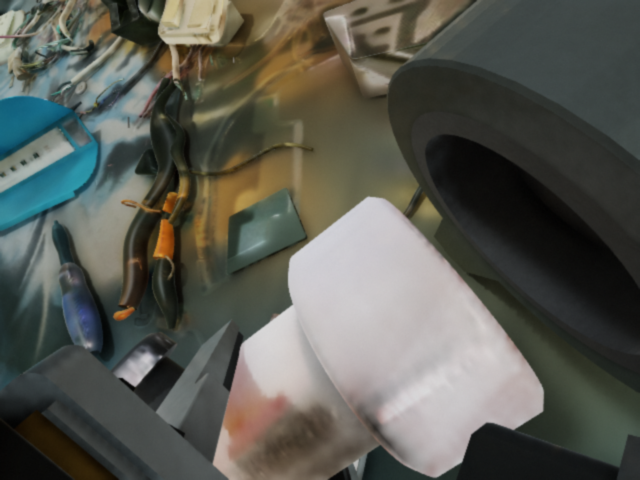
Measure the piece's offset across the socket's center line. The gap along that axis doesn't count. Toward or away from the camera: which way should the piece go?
Toward the camera
